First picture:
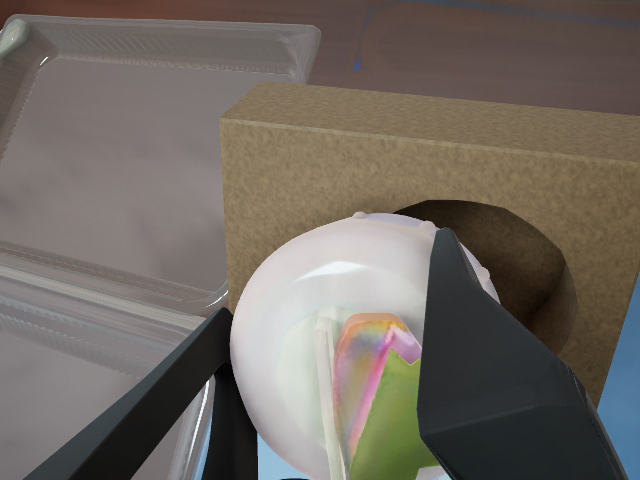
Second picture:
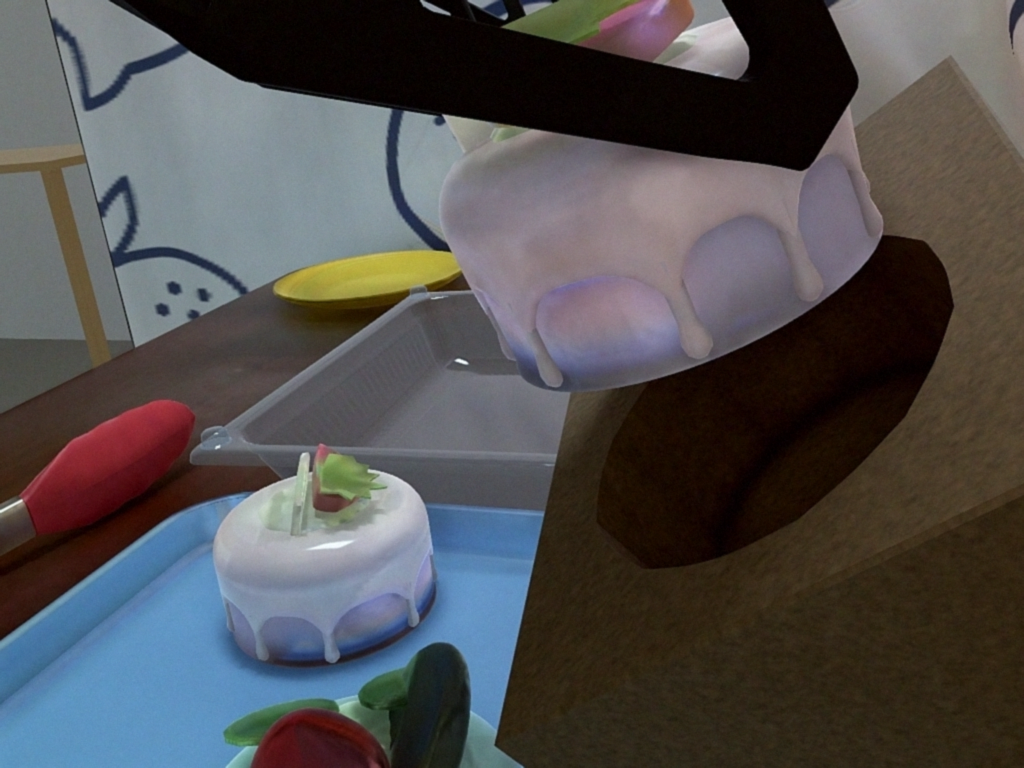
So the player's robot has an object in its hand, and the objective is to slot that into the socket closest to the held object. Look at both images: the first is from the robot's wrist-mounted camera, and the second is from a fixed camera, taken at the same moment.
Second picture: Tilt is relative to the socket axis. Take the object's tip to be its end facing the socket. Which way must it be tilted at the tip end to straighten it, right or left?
right
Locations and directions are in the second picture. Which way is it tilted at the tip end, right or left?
left
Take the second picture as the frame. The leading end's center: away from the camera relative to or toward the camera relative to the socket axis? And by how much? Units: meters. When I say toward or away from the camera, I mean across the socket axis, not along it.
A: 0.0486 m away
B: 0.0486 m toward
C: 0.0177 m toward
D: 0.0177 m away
D
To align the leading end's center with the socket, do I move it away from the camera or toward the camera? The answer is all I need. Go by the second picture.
Toward
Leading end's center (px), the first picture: [384, 329]
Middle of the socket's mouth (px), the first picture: [452, 305]
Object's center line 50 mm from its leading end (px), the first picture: [328, 395]
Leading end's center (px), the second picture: [687, 287]
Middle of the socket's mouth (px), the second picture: [752, 391]
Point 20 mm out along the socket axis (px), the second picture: [671, 310]
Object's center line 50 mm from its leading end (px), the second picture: [570, 10]
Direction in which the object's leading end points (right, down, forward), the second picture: [0.43, 0.83, 0.35]
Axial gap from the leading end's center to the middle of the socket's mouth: 0.0140 m
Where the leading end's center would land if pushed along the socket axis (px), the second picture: [739, 339]
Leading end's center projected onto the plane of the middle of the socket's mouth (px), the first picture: [390, 302]
